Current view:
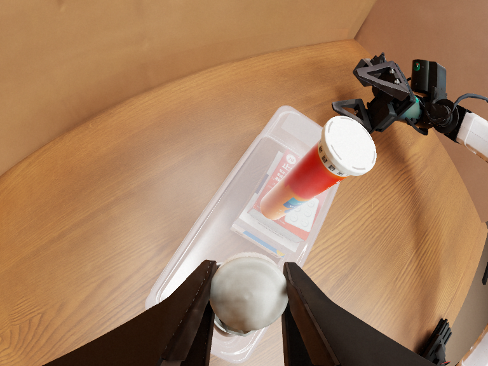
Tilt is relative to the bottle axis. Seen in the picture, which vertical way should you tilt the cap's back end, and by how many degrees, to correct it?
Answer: Up, 8°
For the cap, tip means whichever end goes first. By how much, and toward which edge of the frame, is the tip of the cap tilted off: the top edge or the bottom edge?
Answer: 8° toward the top edge
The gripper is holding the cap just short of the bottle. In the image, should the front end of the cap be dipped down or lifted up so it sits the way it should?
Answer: down
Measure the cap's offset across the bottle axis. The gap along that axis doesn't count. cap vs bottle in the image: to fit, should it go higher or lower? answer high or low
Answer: low
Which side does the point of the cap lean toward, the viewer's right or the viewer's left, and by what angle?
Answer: The viewer's right, 13°
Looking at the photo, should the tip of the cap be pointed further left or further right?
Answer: It should be pointed further left.
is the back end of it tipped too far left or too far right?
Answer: left
